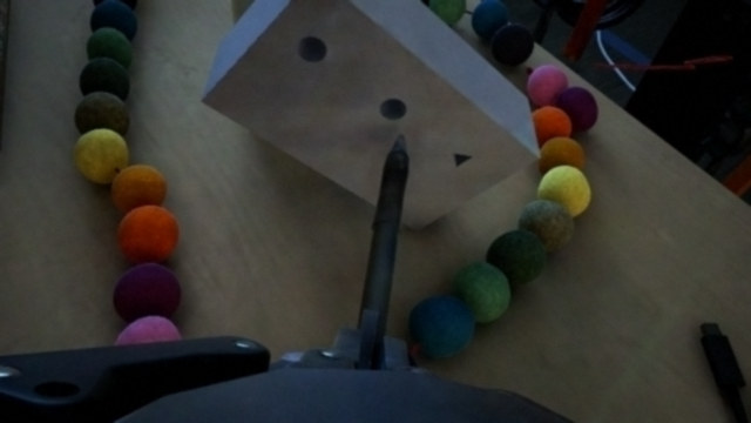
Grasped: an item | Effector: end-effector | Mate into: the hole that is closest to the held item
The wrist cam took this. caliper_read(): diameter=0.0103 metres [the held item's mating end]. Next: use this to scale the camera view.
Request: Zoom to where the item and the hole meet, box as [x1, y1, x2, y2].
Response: [310, 60, 450, 200]
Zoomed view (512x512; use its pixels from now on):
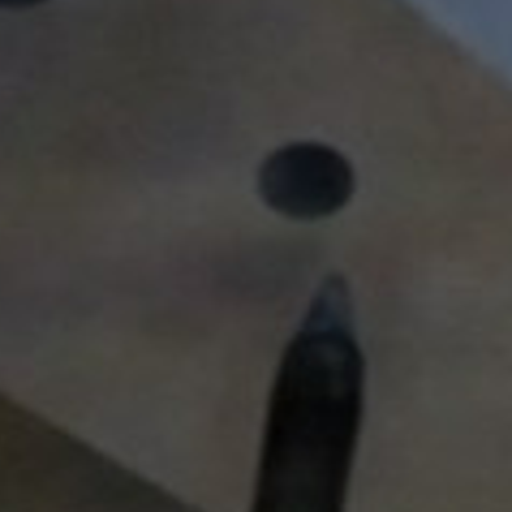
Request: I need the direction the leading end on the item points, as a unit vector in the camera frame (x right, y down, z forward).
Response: [0.13, -0.77, 0.63]
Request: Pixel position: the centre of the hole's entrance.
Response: [305, 181]
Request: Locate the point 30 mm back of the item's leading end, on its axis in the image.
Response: [306, 475]
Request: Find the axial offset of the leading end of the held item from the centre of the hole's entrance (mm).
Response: 6 mm
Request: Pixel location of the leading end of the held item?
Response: [336, 279]
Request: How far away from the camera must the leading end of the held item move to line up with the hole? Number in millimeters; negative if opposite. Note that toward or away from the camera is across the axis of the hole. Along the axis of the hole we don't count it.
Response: -9
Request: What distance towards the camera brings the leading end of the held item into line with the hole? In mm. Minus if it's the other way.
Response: 9
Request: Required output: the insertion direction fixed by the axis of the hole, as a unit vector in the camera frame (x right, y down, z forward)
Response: [0.02, -0.78, 0.62]
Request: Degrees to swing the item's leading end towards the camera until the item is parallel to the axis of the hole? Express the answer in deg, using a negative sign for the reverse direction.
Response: 1.0
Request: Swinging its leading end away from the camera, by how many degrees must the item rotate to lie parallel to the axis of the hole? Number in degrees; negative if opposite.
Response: -1.0
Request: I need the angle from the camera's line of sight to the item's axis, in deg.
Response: 43.4°
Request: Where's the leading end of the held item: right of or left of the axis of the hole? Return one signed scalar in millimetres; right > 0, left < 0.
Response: 3
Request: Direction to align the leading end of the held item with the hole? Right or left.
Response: left
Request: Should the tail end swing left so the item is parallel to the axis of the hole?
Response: no
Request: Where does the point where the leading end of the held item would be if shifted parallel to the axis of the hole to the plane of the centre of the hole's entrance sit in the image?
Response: [336, 243]
